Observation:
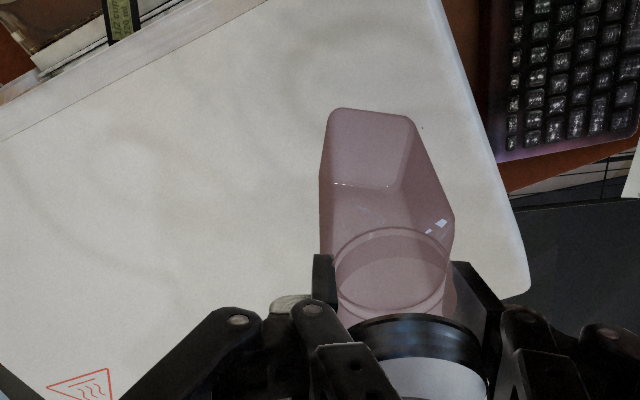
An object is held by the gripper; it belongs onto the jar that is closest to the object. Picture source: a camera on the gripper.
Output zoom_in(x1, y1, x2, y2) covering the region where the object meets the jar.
zoom_in(250, 130, 520, 400)
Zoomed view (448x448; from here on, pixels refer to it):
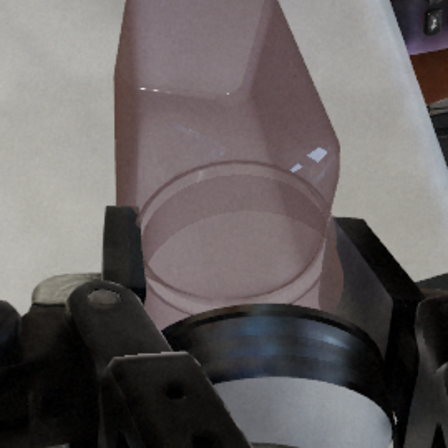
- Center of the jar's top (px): (242, 290)
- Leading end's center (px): (254, 376)
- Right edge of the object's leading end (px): (384, 366)
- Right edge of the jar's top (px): (345, 278)
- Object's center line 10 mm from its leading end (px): (260, 430)
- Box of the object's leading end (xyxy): [130, 302, 382, 436]
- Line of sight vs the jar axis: 45°
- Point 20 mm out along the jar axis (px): (255, 378)
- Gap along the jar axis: 13.2 mm
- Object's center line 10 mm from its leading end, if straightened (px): (261, 425)
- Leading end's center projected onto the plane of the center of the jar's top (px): (246, 320)
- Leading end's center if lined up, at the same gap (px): (250, 345)

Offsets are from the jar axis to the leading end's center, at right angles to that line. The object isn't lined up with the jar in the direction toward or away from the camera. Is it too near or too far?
Too far

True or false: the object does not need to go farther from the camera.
True

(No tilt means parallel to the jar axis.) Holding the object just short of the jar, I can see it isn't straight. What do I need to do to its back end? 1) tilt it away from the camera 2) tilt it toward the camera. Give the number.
2

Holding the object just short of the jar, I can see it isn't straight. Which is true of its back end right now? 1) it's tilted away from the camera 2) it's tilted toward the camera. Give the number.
1

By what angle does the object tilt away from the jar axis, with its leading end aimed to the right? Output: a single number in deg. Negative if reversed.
2

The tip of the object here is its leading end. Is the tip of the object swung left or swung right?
It's swung right.
